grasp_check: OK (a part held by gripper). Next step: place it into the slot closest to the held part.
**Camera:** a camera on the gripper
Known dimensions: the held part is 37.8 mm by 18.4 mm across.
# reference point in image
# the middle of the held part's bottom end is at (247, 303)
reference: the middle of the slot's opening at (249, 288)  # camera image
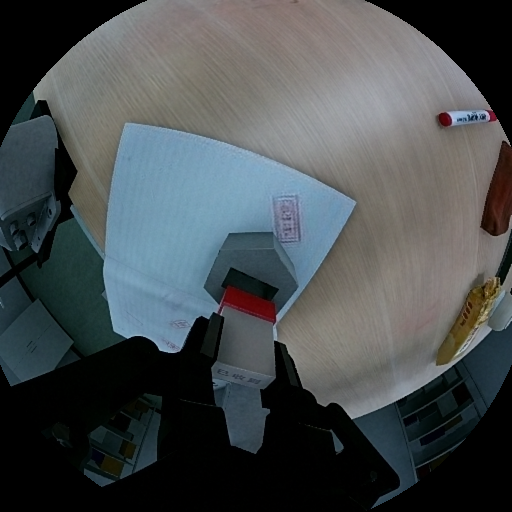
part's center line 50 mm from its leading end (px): (241, 355)
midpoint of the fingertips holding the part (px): (242, 346)
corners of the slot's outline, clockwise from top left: (230, 266), (279, 289), (266, 306), (220, 286)
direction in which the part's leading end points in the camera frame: [0.03, -0.36, 0.93]
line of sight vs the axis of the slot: 36°
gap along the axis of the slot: 3 mm
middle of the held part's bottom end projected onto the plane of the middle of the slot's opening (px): (247, 300)
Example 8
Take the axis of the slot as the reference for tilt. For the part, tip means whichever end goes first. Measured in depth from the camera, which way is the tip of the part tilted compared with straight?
Away from the camera
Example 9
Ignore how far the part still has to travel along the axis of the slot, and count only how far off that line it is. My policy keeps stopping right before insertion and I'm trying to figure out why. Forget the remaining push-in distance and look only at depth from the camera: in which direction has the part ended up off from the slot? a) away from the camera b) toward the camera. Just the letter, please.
a
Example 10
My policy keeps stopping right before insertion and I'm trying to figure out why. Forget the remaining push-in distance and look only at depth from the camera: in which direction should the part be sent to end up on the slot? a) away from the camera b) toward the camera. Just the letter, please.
b
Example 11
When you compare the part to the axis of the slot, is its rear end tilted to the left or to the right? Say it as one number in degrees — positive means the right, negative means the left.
+1
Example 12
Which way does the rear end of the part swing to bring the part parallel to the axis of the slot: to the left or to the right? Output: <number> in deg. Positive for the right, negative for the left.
-1
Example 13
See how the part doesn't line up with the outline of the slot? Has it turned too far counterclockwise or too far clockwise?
counterclockwise
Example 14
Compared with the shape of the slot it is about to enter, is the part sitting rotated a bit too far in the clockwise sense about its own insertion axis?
No
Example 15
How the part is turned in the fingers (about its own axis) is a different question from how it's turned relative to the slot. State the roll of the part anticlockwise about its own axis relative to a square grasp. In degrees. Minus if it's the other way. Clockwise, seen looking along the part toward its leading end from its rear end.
+7
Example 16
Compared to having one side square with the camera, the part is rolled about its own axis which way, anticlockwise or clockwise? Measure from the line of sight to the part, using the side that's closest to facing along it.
clockwise
